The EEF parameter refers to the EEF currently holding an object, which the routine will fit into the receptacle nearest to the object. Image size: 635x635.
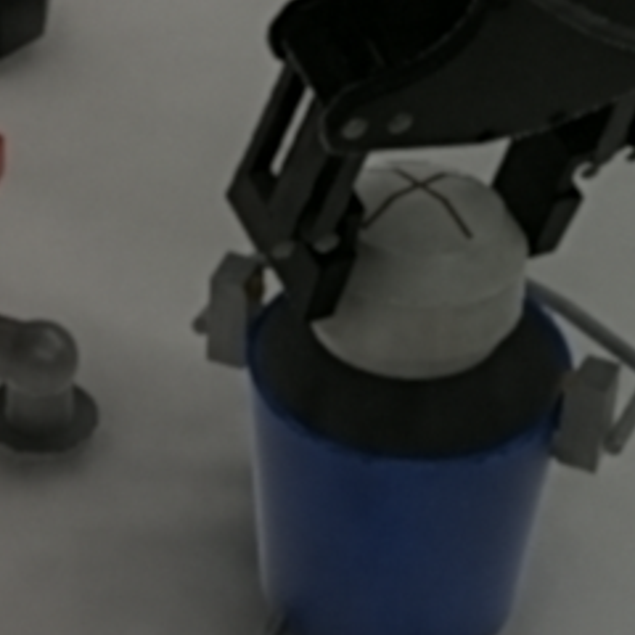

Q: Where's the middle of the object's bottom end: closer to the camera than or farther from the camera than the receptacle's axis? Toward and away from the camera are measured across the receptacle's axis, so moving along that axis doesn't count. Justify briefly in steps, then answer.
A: Bottom at (405, 327), receptacle at (410, 357)
Gap along the axis ≈ 5.8 mm
Pushed straight in, it lands at (403, 349)
Its miss has a component of 7.2 px farther from the camera
Scale that way ≈ 3.22 px/mm
Offset = 7.2 / 3.22 = 2.2 mm
=> farther
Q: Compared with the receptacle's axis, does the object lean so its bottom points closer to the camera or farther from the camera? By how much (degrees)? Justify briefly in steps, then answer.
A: If it were straight, the object would be seen about 50° from end-on
It's seen about 55° from end-on
Its rear end leans 55 - 50 = 5° farther from the camera, so its bottom points closer to the camera
=> closer, 5°
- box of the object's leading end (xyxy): [312, 275, 498, 382]
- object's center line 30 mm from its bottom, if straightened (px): (416, 210)
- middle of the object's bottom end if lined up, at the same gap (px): (412, 335)
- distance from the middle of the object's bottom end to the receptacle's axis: 2.7 mm
